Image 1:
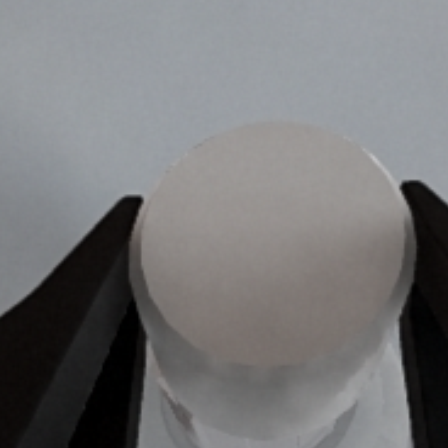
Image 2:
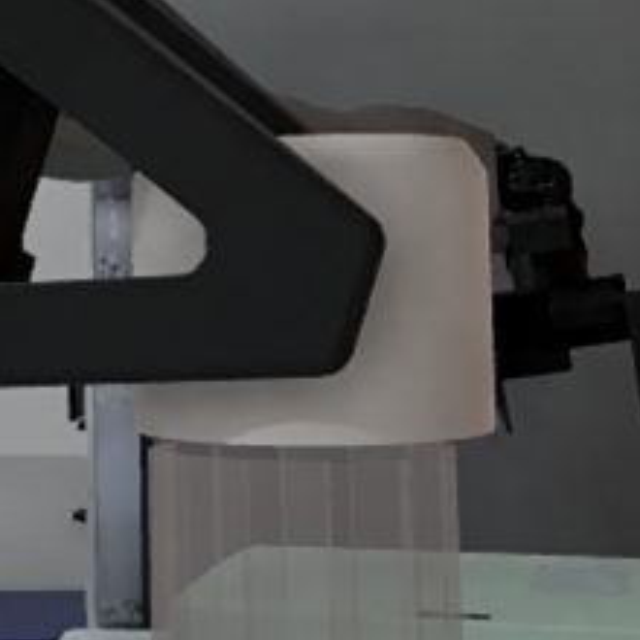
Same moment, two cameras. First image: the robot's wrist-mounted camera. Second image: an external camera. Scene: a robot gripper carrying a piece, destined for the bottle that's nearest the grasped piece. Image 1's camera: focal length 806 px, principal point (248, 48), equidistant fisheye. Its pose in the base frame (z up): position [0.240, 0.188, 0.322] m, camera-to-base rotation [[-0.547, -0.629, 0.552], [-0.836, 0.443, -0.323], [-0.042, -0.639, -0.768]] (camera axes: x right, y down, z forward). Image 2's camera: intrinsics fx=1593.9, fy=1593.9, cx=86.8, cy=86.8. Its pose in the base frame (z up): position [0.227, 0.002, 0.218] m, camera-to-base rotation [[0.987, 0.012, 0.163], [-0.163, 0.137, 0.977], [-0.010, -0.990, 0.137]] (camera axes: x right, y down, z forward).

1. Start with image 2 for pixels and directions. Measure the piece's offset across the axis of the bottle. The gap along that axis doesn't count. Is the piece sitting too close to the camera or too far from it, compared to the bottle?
Too close
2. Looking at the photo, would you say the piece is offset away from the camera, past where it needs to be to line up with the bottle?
No
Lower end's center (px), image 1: (271, 321)
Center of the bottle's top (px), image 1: (253, 337)
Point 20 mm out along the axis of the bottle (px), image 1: (247, 288)
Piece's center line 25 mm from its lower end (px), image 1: (272, 252)
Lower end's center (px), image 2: (310, 427)
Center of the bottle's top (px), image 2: (301, 447)
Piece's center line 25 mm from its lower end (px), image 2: (302, 186)
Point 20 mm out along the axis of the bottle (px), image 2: (296, 257)
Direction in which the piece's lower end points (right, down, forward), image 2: [0.02, 0.99, -0.12]
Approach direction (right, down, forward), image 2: [0.01, 0.99, -0.14]
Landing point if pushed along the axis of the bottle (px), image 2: (311, 450)
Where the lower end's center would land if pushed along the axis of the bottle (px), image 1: (271, 326)
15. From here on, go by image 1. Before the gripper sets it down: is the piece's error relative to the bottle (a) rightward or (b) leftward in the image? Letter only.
a
